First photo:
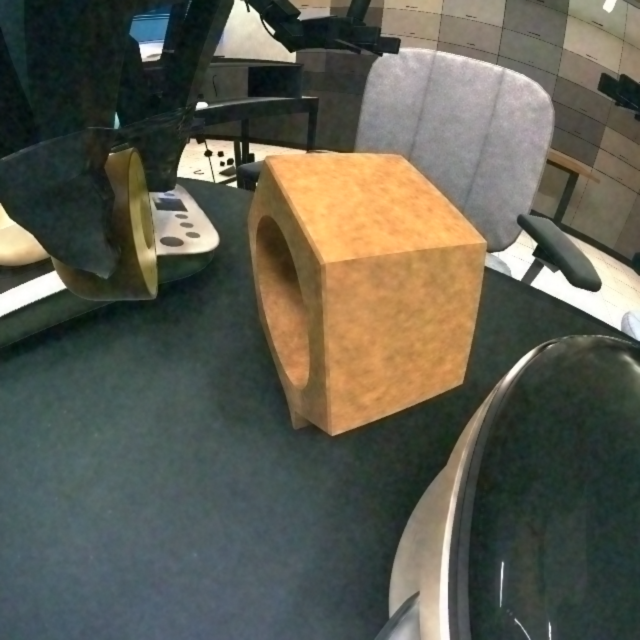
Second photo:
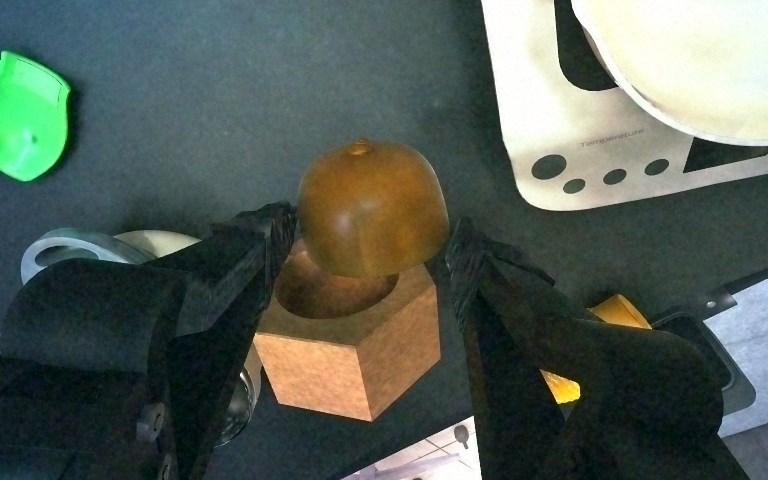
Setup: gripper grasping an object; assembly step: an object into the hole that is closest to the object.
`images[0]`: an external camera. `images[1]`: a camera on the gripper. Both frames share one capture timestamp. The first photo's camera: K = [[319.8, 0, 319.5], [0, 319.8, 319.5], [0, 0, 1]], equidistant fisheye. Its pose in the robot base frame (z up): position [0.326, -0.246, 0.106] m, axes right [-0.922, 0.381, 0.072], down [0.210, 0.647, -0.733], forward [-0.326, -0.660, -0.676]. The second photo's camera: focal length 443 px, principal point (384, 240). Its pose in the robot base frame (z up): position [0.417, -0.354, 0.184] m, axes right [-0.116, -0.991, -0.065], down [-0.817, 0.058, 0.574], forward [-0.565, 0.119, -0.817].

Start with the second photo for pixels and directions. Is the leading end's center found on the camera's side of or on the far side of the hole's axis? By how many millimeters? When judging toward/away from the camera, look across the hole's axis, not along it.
camera's side, 25.8 mm
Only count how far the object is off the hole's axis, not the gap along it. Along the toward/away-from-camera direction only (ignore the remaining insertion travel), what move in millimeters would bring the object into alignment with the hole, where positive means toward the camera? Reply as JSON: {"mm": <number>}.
{"mm": -25.8}
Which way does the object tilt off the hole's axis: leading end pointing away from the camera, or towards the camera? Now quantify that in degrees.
away, 1 degree
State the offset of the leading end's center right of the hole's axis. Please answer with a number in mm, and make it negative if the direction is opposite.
16.5
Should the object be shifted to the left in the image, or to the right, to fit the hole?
It should be shifted to the left.
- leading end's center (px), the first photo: (148, 221)
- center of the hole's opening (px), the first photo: (277, 302)
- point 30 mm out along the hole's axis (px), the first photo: (172, 324)
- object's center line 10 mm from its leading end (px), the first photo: (116, 228)
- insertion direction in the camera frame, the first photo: [0.92, -0.21, 0.33]
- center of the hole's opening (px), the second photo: (336, 275)
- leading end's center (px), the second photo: (376, 234)
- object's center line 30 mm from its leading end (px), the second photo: (362, 146)
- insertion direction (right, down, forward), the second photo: [0.12, 0.82, 0.56]
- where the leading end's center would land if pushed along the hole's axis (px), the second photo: (388, 309)
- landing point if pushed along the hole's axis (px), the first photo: (256, 203)
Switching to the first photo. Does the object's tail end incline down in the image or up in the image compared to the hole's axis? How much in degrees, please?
up, 1 degree
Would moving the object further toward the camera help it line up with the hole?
Yes
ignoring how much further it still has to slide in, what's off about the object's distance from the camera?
it's too far
